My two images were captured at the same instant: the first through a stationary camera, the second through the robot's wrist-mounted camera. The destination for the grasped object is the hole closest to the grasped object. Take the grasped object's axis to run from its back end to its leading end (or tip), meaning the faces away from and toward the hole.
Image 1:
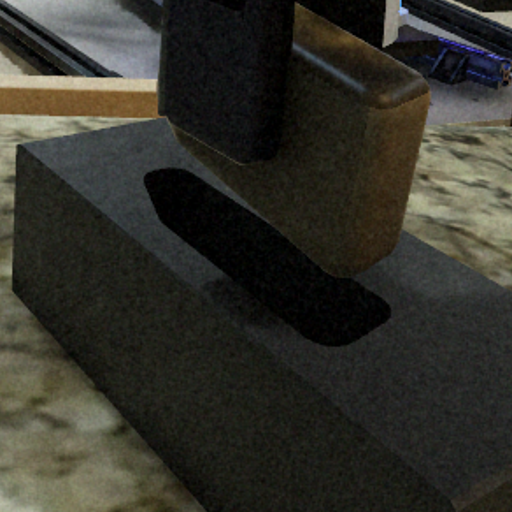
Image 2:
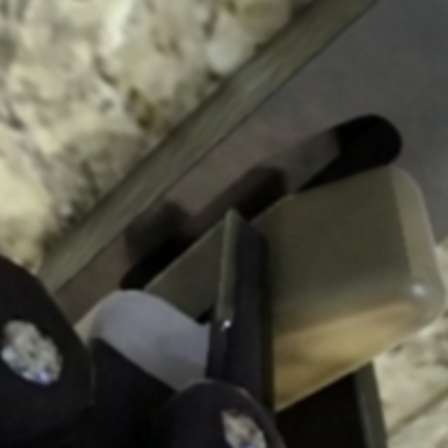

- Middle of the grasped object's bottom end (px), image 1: (249, 175)
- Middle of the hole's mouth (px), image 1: (239, 241)
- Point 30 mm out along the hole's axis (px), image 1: (256, 58)
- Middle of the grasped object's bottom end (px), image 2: (258, 258)
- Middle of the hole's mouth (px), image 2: (253, 220)
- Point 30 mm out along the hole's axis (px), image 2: (256, 334)
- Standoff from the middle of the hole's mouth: 11 mm
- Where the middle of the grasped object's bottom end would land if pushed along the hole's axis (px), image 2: (256, 223)
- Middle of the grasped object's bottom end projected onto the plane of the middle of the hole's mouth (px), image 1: (243, 240)

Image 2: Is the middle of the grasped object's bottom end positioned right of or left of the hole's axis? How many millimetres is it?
Right, 1 mm

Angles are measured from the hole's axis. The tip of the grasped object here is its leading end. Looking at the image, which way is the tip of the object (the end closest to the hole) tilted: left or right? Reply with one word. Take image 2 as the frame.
right

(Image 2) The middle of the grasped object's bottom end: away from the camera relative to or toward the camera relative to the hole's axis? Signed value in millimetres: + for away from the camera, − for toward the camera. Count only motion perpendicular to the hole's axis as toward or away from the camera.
1

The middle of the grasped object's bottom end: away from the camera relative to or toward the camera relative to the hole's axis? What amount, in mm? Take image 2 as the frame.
Away, 1 mm

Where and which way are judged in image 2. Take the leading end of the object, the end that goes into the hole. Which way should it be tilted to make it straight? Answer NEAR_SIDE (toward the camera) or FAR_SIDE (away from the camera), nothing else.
FAR_SIDE

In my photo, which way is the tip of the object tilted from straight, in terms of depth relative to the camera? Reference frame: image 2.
Toward the camera
